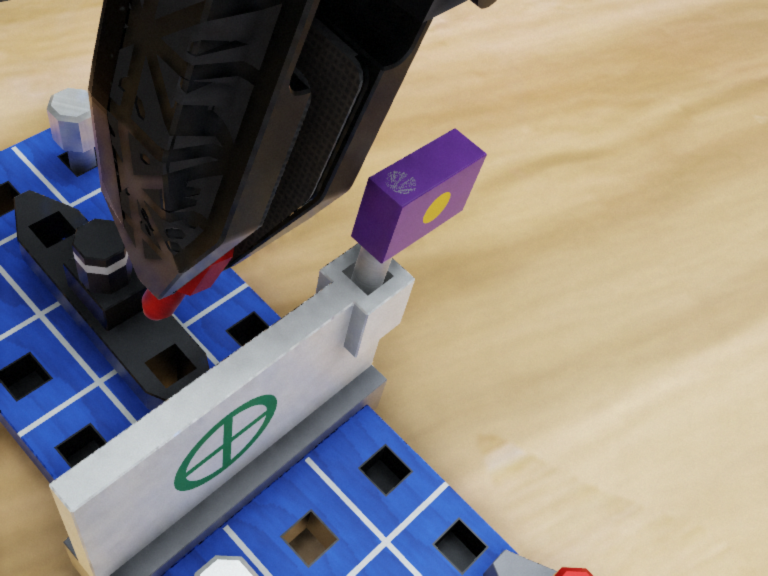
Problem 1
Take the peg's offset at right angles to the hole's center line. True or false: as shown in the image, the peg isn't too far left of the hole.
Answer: False

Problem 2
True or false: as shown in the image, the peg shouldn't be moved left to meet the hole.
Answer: True

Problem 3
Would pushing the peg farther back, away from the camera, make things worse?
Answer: Yes

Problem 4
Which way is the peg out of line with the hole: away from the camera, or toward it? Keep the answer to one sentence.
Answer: It is out of line away from the camera.

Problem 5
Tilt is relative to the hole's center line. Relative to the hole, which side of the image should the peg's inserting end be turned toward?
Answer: Right
